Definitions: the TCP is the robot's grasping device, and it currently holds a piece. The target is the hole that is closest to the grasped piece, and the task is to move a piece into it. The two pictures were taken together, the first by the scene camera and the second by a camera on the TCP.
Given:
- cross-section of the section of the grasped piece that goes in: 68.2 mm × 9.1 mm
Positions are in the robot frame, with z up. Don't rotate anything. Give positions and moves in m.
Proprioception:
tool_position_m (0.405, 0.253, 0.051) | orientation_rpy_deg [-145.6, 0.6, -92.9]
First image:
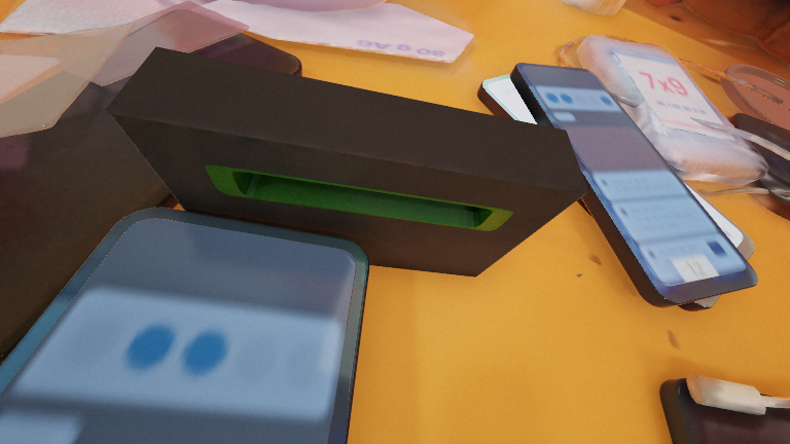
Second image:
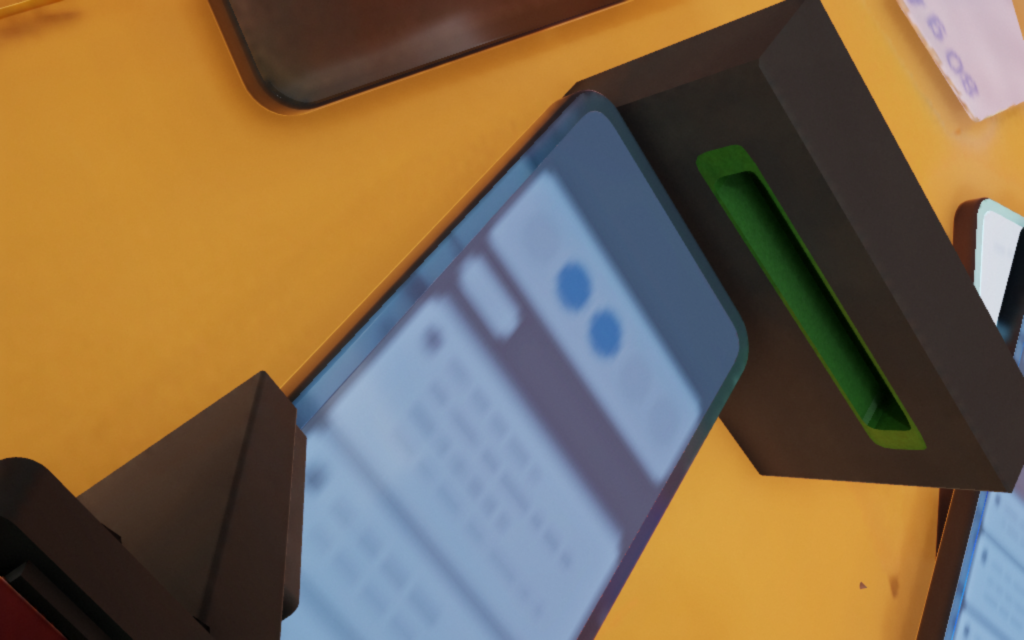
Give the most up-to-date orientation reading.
[-145.6, 0.6, -92.9]
